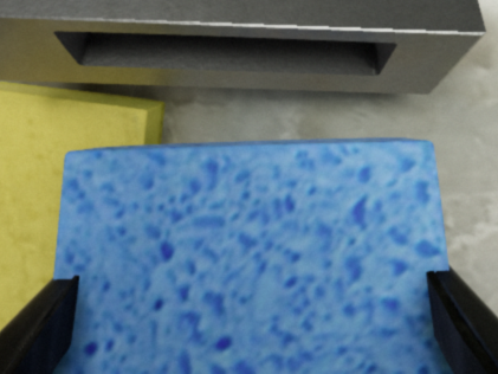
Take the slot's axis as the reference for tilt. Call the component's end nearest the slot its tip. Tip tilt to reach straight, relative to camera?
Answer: 16° away from the camera.
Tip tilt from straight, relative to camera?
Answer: 16° toward the camera.
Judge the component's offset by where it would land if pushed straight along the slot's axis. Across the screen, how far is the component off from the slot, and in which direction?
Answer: 6.7 mm to the right
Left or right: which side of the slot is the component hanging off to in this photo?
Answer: right
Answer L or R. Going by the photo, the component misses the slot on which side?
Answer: R
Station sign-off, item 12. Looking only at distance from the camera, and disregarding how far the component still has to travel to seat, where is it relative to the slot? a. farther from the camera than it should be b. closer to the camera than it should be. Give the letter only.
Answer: a
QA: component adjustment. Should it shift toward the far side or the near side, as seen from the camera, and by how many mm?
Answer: Near side, 1.3 mm
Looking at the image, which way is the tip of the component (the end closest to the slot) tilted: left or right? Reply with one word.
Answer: left
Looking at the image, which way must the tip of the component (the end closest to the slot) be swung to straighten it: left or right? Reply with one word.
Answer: right
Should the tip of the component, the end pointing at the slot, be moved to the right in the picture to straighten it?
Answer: Yes
